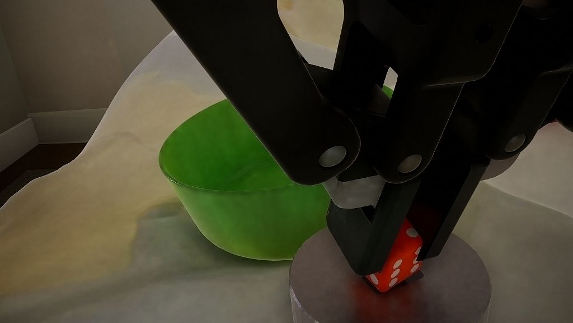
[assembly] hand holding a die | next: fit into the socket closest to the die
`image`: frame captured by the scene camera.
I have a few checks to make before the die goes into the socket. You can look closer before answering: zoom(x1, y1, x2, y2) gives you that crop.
zoom(320, 170, 470, 320)
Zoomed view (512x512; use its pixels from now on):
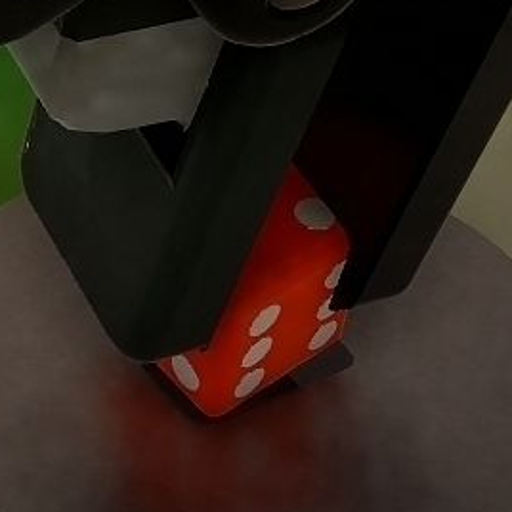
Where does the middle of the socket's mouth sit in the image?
[224, 337]
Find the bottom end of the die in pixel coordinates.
[216, 321]
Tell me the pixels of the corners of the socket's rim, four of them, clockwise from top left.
[95, 313], [251, 257], [362, 362], [195, 428]
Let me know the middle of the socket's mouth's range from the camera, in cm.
14.7 cm
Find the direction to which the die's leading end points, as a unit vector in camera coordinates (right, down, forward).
[0.01, 0.75, 0.66]
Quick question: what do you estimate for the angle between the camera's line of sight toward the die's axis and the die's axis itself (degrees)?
38
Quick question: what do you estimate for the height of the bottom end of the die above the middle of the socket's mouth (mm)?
2.3
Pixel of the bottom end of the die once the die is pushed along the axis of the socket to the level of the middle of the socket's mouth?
[216, 342]
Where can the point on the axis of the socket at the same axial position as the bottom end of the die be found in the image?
[225, 316]
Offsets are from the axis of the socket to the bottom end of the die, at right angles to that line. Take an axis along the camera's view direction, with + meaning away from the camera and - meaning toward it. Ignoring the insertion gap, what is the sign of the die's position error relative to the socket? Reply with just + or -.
-
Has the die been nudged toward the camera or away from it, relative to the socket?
Toward it
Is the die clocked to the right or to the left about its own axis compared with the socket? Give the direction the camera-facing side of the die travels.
Right
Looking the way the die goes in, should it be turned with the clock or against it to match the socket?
With it
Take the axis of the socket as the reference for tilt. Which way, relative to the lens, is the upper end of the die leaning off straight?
Toward the lens
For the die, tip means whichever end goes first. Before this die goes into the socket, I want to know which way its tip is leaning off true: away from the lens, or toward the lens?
Away from the lens
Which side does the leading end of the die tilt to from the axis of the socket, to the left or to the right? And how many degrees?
7° left
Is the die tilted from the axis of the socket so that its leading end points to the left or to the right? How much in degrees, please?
7° left
